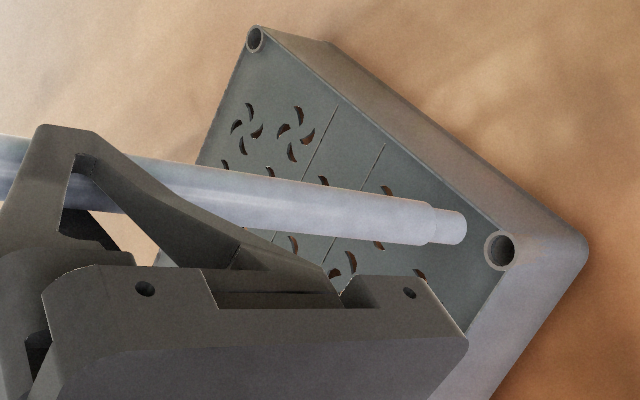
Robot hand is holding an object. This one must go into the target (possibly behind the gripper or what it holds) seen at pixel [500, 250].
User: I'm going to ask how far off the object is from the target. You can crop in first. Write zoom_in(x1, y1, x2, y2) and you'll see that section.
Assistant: zoom_in(330, 100, 540, 310)
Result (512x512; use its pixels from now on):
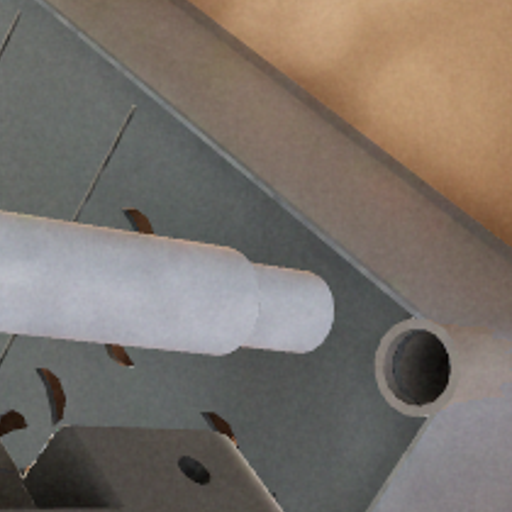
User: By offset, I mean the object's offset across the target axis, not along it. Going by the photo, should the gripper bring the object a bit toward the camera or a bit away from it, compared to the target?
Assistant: A bit away from the camera, 3.1 mm.
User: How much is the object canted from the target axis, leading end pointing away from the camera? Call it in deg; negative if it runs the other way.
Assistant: -6
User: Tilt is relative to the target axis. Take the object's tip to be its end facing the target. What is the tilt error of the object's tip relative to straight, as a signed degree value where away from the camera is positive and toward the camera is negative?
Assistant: -6°
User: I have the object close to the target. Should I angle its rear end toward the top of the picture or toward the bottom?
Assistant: Bottom
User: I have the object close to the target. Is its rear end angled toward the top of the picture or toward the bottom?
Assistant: Top
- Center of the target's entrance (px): (416, 367)
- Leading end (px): (302, 312)
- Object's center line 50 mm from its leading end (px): (54, 279)
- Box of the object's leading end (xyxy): [271, 271, 333, 352]
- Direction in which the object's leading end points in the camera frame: [0.79, 0.11, 0.61]
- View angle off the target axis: 32°
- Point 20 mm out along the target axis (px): (348, 367)
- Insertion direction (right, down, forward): [0.72, 0.04, 0.69]
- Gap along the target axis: 37.0 mm
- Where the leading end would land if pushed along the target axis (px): (432, 315)
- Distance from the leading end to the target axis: 9.2 mm
